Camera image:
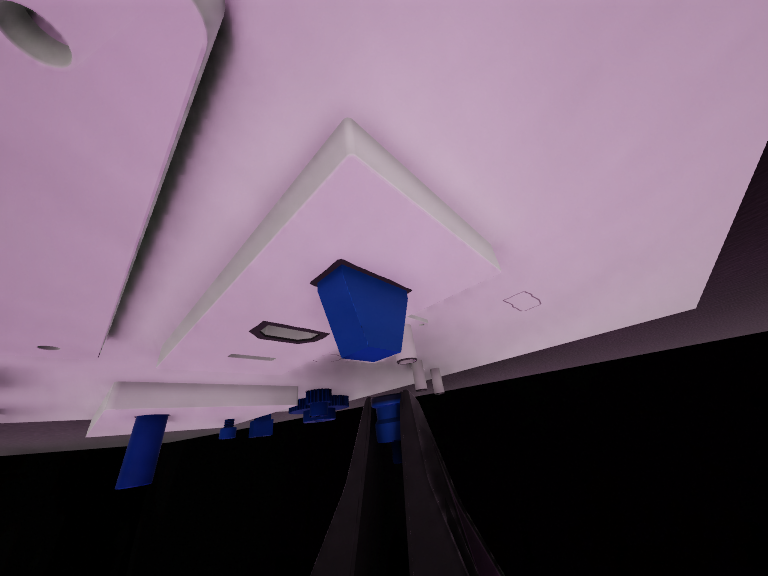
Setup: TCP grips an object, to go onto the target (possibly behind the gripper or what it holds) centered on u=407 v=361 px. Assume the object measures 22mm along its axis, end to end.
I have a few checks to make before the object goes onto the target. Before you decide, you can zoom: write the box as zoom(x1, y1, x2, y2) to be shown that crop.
zoom(320, 300, 480, 460)
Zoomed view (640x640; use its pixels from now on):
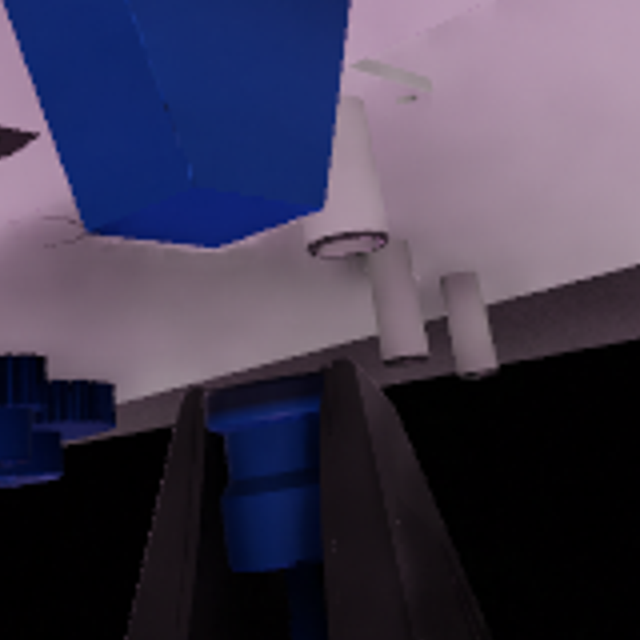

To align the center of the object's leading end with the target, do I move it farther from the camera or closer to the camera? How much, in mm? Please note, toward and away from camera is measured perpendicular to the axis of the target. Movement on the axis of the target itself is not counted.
Farther, 1 mm

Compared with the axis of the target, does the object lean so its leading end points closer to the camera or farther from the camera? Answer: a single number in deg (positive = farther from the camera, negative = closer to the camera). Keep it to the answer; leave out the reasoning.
-4

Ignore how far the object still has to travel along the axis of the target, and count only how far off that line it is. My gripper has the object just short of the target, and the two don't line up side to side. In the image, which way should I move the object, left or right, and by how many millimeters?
Right, 9 mm

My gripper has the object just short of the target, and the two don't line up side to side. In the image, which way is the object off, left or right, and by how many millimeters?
Left, 9 mm
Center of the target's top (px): (348, 247)
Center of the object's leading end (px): (273, 381)
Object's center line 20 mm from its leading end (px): (310, 629)
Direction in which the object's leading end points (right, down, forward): [-0.15, -0.89, 0.43]
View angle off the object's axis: 87°
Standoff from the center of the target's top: 12 mm
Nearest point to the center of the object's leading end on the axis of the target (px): (368, 369)
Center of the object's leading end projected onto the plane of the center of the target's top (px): (258, 258)
